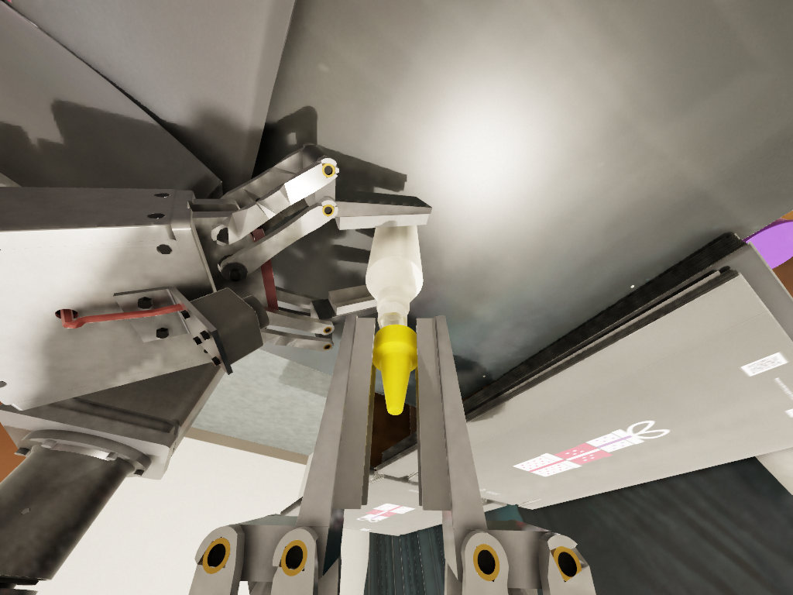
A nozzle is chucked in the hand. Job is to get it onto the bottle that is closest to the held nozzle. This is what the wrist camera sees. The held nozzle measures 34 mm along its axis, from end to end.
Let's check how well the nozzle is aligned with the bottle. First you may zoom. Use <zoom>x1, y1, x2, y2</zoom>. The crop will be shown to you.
<zoom>340, 260, 530, 450</zoom>
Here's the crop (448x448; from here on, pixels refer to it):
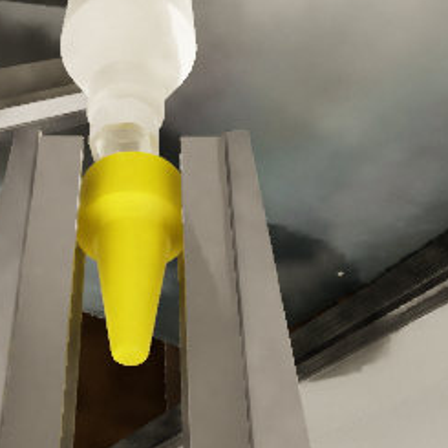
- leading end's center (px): x=132, y=189
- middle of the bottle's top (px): x=124, y=148
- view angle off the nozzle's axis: 44.0°
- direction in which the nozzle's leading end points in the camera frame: [0.01, -0.56, 0.83]
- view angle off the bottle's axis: 44.5°
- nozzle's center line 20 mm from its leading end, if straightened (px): x=130, y=282
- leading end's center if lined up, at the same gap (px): x=121, y=206
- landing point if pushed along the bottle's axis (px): x=133, y=131
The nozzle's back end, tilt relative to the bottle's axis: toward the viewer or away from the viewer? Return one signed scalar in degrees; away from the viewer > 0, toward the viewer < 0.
-4.3
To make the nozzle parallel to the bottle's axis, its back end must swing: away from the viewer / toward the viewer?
away
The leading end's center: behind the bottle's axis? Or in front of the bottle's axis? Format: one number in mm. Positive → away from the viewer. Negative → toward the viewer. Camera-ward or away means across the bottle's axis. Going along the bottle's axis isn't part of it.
-5.1
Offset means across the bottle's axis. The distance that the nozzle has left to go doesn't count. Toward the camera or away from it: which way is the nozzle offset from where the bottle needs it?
Toward
